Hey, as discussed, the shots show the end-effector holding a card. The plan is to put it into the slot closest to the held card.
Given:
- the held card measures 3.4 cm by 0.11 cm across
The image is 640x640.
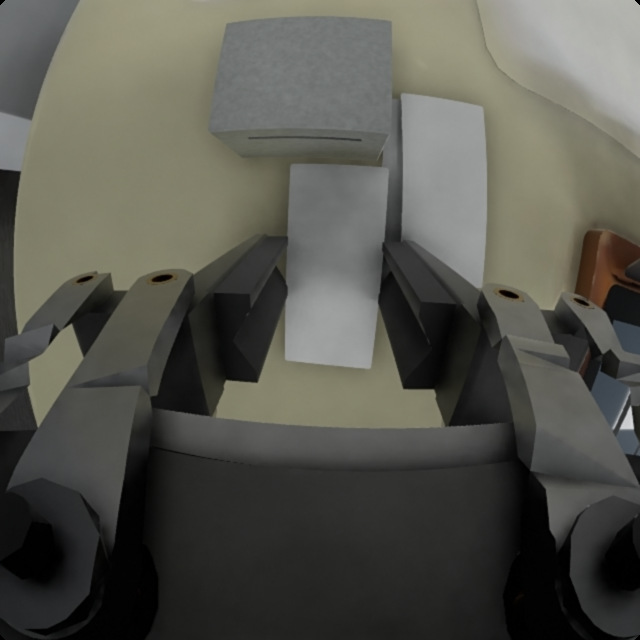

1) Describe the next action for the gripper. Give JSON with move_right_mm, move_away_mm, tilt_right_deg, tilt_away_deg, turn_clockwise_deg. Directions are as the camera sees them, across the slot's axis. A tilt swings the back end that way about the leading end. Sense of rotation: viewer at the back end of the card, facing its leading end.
{"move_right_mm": -12.0, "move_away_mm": -14.0, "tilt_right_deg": -1, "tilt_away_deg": -3, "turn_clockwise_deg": 4}

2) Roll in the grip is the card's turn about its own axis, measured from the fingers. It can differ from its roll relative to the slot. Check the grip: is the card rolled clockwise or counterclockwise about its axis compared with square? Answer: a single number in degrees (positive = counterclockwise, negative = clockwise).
6
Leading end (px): [339, 164]
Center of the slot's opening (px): [303, 137]
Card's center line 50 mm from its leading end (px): [331, 304]
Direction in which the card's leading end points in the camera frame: [0.05, -0.95, -0.31]
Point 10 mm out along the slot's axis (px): [301, 167]
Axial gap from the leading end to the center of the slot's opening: 4.8 mm
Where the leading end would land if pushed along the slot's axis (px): [340, 151]
